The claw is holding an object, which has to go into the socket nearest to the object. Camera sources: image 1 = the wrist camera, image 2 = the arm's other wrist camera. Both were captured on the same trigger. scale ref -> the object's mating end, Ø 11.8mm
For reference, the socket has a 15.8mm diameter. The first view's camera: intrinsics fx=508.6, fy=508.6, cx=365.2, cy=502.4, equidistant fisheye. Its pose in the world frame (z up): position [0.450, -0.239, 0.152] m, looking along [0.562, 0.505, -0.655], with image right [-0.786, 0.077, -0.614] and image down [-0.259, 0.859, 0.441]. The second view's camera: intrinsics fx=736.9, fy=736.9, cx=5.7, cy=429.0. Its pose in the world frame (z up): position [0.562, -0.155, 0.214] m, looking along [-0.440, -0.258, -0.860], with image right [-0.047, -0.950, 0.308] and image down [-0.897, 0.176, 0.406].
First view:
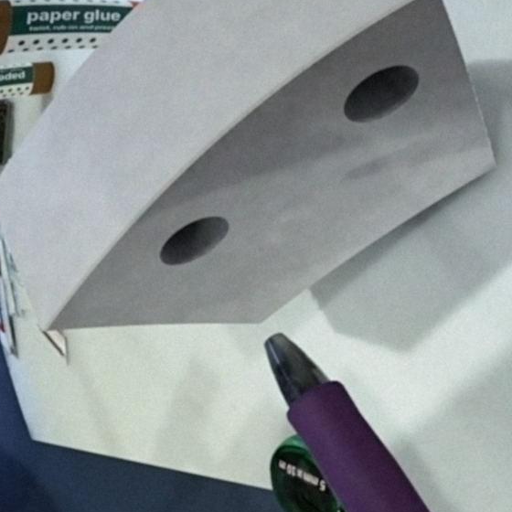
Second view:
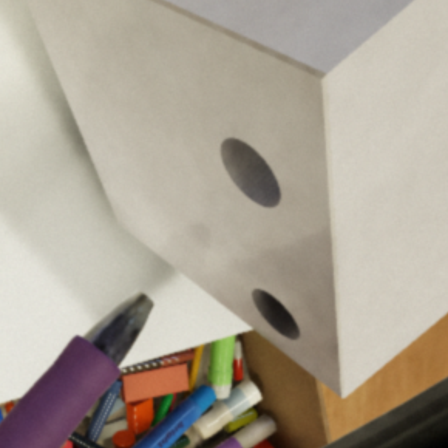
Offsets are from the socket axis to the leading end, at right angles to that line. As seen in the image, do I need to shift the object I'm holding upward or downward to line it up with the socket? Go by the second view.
upward
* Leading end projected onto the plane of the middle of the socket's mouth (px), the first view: (205, 223)
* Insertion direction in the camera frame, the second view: [0.76, -0.64, -0.03]
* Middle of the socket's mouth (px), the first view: (194, 241)
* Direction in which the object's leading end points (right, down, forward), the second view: [0.64, -0.77, -0.04]
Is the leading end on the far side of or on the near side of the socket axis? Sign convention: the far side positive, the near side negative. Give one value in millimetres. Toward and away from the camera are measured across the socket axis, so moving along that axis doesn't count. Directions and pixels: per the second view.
2.7
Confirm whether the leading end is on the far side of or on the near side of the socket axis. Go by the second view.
Far side
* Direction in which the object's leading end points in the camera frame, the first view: [-0.54, -0.84, 0.06]
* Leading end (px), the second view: (145, 297)
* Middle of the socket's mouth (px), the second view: (249, 173)
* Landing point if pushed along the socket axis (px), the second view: (262, 199)
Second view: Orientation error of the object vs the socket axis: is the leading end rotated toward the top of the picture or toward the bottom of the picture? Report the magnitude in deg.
10° up
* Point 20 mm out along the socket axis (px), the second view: (167, 243)
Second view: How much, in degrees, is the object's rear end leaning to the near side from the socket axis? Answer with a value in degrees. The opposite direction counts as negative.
0
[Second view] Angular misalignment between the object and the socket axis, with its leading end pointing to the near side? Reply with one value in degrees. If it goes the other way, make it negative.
0
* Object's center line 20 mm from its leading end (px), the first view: (330, 427)
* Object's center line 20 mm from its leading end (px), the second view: (78, 378)
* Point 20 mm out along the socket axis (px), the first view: (238, 317)
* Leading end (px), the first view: (273, 339)
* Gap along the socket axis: 29.0 mm
